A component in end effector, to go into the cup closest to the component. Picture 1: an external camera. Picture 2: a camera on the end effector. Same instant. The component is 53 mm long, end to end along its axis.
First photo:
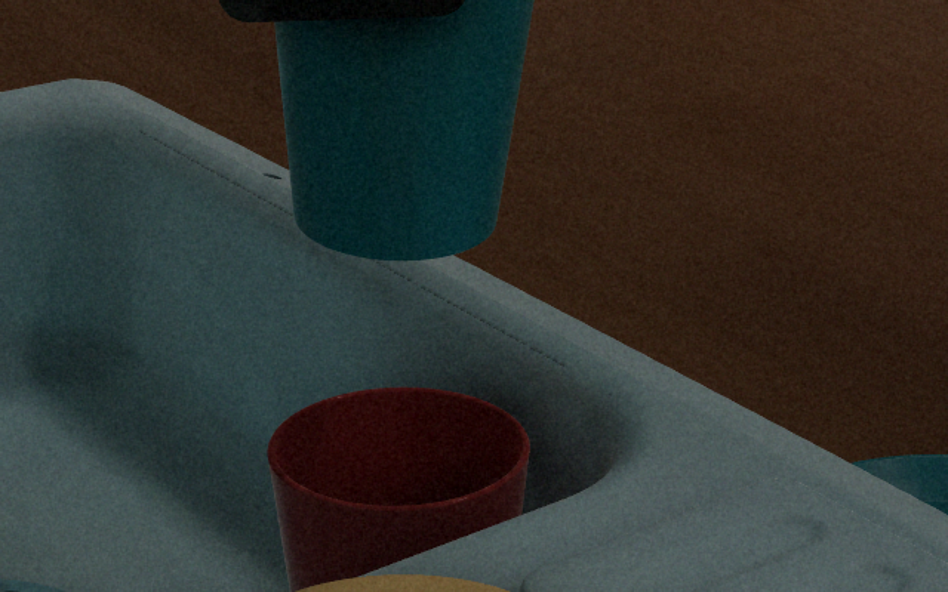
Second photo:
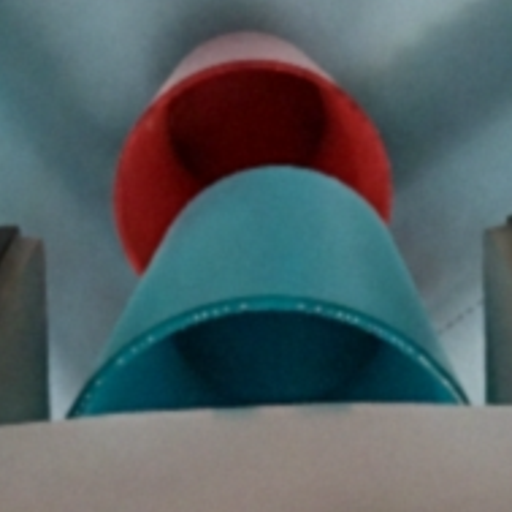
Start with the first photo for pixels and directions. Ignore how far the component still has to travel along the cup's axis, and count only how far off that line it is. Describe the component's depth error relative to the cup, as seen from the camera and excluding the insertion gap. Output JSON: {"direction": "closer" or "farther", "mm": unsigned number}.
{"direction": "farther", "mm": 2.0}
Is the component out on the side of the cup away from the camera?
Yes
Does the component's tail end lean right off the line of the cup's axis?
yes
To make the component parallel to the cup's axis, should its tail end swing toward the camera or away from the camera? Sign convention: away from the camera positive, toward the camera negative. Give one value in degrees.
3.2
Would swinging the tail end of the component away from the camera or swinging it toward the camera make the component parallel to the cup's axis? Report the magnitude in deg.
away, 3.2 degrees
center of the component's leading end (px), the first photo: x=395, y=217
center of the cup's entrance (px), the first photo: x=398, y=444
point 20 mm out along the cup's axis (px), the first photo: x=396, y=330
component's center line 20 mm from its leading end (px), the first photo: x=399, y=95
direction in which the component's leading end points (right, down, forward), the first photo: [-0.05, 0.89, 0.45]
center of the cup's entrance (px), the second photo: x=253, y=197
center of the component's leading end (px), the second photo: x=278, y=286
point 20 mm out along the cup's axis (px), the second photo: x=257, y=239
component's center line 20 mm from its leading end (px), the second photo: x=276, y=356
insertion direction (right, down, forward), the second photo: [-0.08, -0.08, 0.99]
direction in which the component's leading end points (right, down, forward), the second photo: [-0.02, -0.13, 0.99]
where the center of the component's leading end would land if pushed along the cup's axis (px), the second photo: x=267, y=198
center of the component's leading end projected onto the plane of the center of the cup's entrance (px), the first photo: x=400, y=438
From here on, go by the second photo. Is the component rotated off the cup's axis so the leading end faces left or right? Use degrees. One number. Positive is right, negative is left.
3.4
